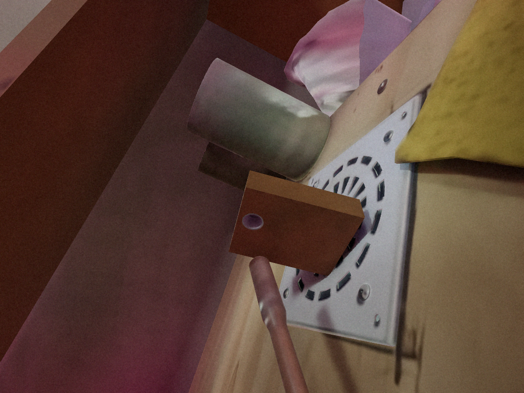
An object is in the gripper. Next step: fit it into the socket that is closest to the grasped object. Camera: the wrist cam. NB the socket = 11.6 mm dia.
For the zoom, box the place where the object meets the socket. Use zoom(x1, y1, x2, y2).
zoom(160, 160, 330, 330)
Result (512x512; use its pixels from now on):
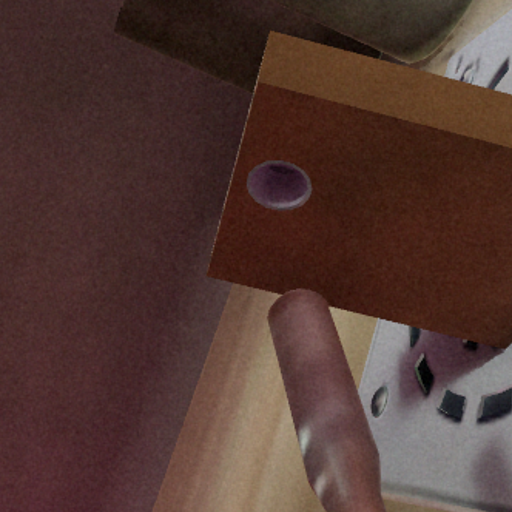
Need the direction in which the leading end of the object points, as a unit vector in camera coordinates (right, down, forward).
[-0.21, -0.50, 0.84]
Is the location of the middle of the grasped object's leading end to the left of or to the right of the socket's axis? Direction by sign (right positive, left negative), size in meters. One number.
0.007
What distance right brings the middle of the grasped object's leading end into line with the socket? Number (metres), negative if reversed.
-0.007
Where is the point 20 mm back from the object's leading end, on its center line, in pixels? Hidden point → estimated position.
(322, 396)
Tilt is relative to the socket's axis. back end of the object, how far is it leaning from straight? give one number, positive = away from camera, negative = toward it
-7°
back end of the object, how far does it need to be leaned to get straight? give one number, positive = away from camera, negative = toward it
+7°
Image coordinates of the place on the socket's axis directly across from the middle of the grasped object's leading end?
(259, 292)
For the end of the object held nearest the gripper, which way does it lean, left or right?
right
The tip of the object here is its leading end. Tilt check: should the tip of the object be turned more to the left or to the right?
right
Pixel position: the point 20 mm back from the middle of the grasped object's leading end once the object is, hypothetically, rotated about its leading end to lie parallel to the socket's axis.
(284, 405)
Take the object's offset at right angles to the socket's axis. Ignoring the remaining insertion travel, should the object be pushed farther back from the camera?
No.
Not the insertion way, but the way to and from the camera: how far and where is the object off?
3 mm too far from the camera
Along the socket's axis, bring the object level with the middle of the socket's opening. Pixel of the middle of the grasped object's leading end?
(311, 201)
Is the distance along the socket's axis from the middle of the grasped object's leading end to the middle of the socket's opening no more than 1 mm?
No
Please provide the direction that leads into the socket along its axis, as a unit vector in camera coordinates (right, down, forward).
[0.09, -0.58, 0.81]
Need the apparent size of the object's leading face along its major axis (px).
63 px
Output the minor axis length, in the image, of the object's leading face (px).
45 px
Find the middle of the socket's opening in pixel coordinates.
(279, 186)
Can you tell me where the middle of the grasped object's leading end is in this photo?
(296, 309)
